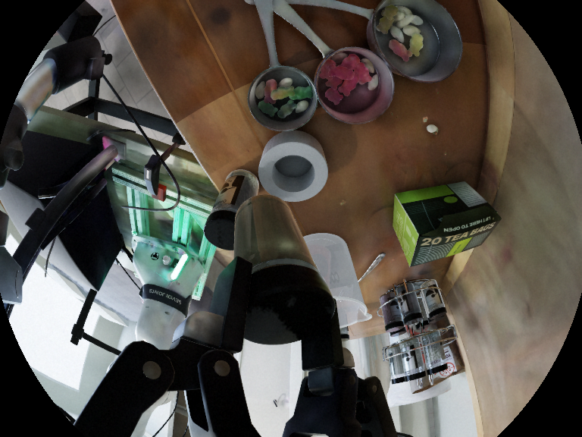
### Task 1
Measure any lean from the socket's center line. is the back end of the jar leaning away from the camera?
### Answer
no
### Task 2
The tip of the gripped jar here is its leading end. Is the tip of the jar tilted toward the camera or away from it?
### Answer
away
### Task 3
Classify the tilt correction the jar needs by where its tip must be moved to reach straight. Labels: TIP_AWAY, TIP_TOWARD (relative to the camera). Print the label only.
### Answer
TIP_TOWARD
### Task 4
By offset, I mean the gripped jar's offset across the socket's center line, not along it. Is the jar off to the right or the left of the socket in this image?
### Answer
The left
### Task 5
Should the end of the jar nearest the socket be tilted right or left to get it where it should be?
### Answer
right
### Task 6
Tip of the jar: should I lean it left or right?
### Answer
Right.
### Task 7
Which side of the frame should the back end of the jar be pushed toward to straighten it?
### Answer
Left
